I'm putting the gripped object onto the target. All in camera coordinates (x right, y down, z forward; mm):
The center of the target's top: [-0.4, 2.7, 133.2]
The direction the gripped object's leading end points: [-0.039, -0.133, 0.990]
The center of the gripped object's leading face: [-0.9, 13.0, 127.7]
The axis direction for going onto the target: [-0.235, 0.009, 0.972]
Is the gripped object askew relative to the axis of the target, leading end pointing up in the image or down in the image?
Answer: Up
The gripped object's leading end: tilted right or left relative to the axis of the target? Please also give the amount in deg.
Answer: Right, 11°
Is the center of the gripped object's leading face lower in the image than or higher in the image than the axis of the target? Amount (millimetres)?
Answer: Lower, 10 mm
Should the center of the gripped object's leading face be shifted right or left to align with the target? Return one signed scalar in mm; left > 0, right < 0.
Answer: -2
